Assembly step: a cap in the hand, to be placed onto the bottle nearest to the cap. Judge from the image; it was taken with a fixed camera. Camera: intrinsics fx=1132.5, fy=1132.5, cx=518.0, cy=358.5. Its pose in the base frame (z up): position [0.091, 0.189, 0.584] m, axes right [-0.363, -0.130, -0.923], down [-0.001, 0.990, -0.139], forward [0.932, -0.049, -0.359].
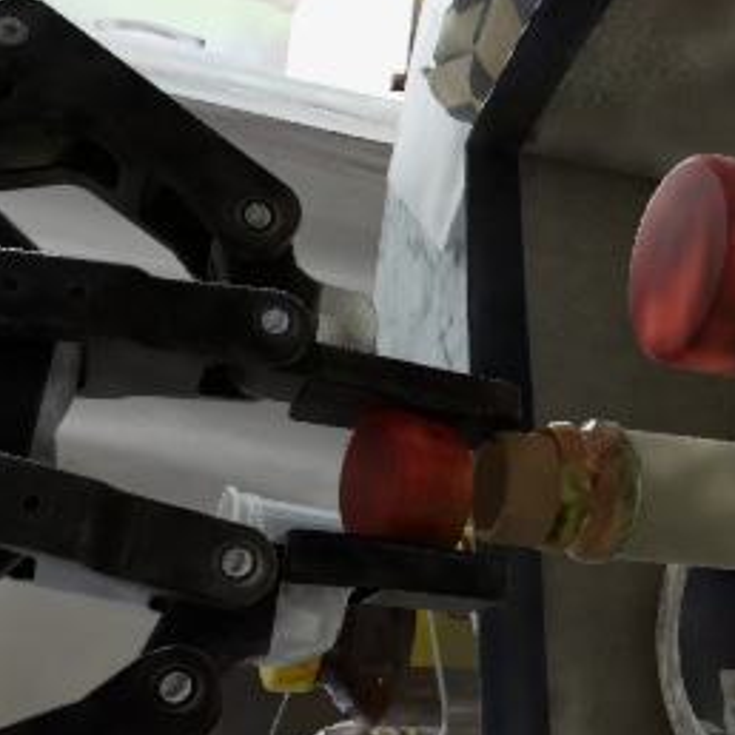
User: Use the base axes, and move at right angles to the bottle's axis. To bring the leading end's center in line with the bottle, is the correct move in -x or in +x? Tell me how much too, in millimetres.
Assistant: +x, 0.6 mm

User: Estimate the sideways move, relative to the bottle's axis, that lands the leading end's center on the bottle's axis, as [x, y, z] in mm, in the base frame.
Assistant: [0.6, -2.5, 0.0]

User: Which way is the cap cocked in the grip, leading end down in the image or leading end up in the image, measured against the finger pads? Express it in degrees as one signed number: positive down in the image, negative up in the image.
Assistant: -2

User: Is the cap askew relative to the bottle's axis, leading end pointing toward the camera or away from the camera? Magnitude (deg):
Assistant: Away, 13 degrees

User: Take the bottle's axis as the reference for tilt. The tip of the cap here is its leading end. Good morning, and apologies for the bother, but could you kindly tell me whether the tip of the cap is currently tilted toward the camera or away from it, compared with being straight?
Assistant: Away

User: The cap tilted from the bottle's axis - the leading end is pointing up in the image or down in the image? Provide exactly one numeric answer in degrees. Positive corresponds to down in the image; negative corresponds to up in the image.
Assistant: +5

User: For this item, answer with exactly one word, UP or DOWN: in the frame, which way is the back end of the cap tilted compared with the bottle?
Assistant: UP

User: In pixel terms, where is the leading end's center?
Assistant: [435, 494]

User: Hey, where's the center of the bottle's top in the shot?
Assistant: [488, 485]

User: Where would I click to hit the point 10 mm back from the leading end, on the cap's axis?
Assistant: [385, 484]

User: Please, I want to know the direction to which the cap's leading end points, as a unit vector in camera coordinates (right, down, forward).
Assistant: [0.81, 0.23, 0.54]

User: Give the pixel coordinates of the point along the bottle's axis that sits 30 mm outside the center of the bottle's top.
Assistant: [323, 467]

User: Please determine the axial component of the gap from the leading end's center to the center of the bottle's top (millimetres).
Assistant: 9.8 mm

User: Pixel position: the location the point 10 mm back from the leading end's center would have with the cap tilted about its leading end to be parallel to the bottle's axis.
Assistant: [380, 489]

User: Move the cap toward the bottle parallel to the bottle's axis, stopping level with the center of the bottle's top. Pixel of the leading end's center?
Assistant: [487, 499]
